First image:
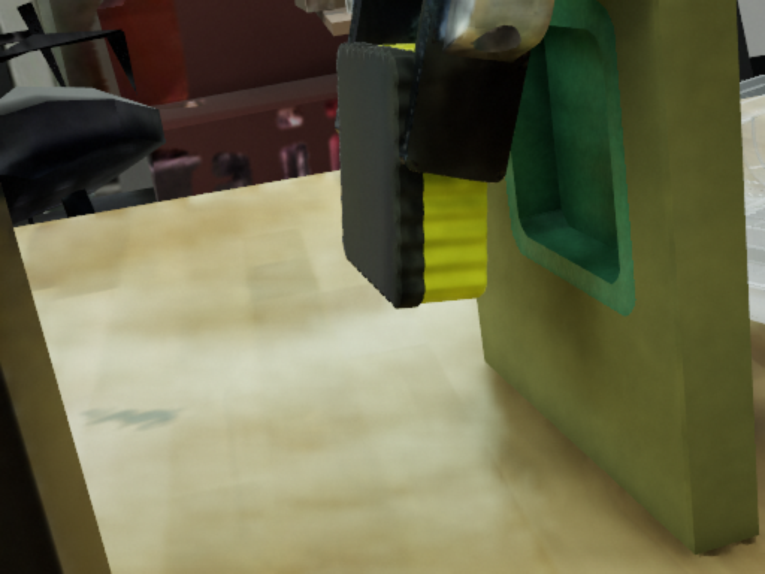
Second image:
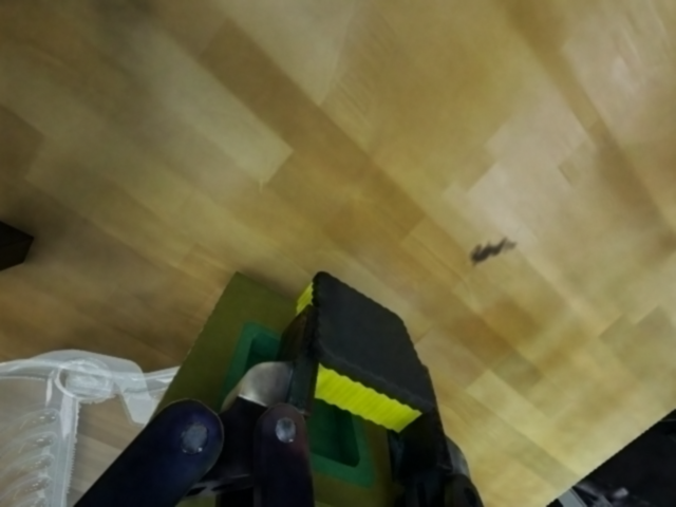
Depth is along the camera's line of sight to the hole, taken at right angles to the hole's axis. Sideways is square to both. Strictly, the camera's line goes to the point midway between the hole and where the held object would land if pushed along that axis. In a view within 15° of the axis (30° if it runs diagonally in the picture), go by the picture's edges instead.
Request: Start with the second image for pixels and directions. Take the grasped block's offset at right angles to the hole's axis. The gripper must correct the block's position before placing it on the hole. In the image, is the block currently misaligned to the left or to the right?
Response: To the right

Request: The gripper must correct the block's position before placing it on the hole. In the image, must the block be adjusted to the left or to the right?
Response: To the left

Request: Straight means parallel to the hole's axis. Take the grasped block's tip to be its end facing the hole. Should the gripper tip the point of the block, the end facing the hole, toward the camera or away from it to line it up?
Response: Toward the camera

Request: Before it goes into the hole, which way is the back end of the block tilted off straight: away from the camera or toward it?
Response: The back end is tilted 6° toward the camera.

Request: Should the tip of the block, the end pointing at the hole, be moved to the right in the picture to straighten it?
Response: Yes

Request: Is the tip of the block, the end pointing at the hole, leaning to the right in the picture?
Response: No

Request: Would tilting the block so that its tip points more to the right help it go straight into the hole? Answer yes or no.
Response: yes

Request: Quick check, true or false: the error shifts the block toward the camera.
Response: False

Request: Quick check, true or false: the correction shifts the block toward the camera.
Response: True

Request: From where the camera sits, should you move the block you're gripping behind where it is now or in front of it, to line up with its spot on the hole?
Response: In front
